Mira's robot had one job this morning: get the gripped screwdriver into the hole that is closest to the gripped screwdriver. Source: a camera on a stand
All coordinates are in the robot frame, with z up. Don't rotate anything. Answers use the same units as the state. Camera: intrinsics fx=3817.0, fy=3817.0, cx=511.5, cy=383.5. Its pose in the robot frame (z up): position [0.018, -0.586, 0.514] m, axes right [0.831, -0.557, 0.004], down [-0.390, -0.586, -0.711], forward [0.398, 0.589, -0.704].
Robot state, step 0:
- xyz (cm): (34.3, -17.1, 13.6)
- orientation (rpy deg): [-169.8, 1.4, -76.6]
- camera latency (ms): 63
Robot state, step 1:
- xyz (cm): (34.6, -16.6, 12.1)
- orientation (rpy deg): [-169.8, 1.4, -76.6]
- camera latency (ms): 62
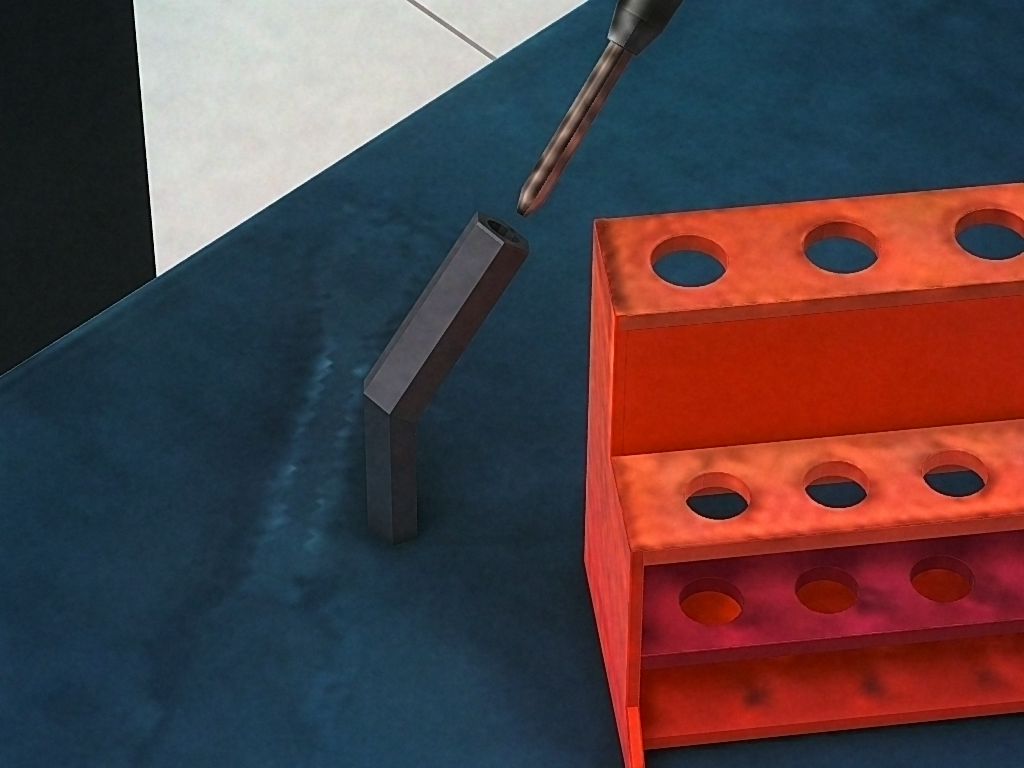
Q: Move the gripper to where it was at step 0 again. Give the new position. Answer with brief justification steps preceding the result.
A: Now at (34.6, -16.6, 12.1)
Move by (-0.3, -0.5, 1.5)
x: 34.6 - 0.3 = 34.3
y: -16.6 - 0.5 = -17.1
z: 12.1 + 1.5 = 13.6
=> (34.3, -17.1, 13.6)
